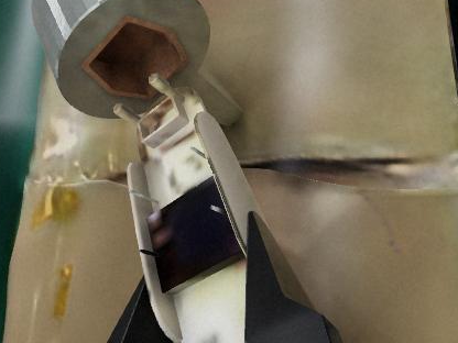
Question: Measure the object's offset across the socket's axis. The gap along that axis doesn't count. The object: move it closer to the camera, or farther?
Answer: Closer
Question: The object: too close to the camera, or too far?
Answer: Too far
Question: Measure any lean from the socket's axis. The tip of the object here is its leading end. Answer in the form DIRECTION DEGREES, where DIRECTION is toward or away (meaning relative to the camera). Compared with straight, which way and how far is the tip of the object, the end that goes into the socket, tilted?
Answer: away 11
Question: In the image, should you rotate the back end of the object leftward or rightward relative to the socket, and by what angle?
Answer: Rightward, 9°
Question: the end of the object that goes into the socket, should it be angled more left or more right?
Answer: left
